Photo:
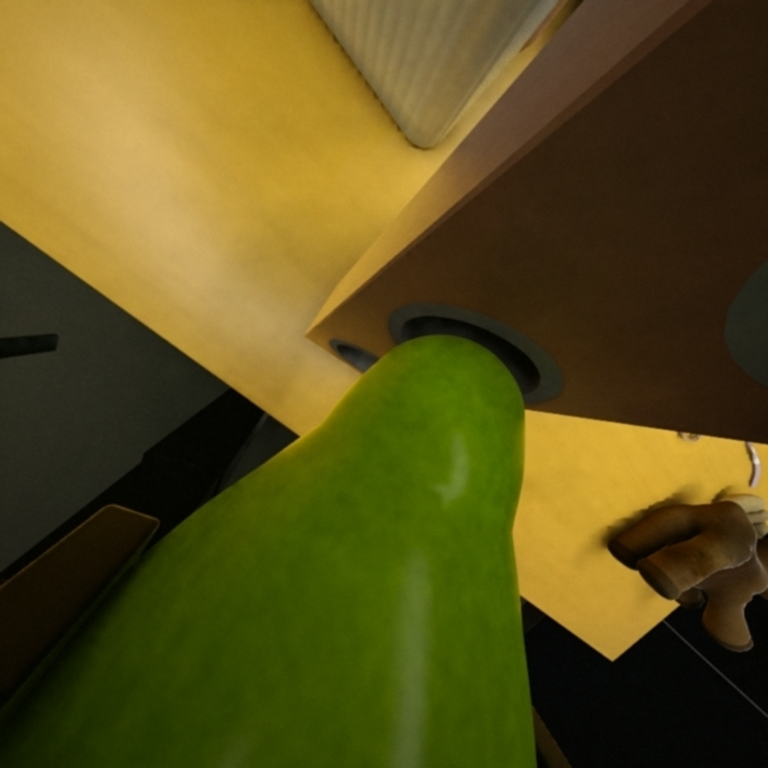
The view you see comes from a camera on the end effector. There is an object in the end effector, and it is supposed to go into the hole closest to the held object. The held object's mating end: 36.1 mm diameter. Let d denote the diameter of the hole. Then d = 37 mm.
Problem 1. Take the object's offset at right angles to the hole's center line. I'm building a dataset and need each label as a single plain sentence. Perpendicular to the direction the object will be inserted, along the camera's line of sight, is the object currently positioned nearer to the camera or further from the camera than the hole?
It is positioned nearer to the camera.

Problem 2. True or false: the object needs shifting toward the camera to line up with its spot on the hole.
False
